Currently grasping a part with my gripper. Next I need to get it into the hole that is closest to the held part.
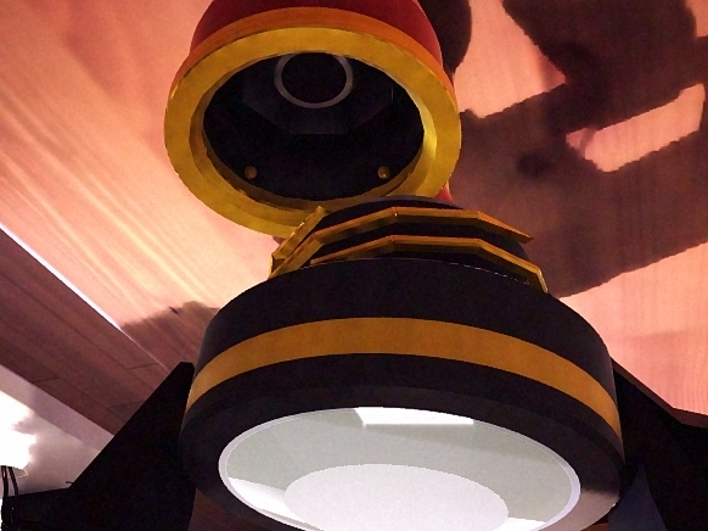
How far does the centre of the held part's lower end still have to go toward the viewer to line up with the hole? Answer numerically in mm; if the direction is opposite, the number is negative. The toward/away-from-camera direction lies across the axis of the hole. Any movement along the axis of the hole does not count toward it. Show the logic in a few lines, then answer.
Leading end at (407, 258), hole at (313, 151)
Gap along the axis ≈ 33.2 mm
Pushed straight in, it lands at (397, 101)
Its miss has a component of 47.9 px toward the viewer
Scale that way ≈ 4.18 px/mm
Offset = 47.9 / 4.18 = 11.5 mm
Answer: -11.5

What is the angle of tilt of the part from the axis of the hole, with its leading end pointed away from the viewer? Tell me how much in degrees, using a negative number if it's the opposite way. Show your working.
If it were straight, the part would be seen about 54° from end-on
It's seen about 51° from end-on
Its rear end leans 54 - 51 = 3° toward the viewer, so its leading end points away from the viewer
Answer: 3

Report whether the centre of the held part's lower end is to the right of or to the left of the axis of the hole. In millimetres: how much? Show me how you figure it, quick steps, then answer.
Leading end at (407, 258), hole at (313, 151)
Gap along the axis ≈ 33.2 mm
Pushed straight in, it lands at (397, 101)
Its miss has a component of 84.6 px to the right
Scale that way ≈ 5.64 px/mm
Offset = 84.6 / 5.64 = 15.0 mm
Answer: Right, 15.0 mm

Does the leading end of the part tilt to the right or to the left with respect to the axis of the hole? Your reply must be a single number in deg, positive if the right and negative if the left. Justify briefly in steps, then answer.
Leading end at (407, 258)
30 mm back along its center line: (397, 450)
If it were straight, that would be at (420, 455)
The difference has a component of 23.5 px to the left
At about 8.14 px/mm, that's 23.5 / 8.14 = 2.9 mm
Its rear end leans asin(2.9 / 30) = 6° that way, so its leading end points to the right
Answer: 6
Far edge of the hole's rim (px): (319, 227)
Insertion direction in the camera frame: [-0.01, -0.83, 0.56]
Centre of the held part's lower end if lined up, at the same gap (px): (310, 303)
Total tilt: 6°
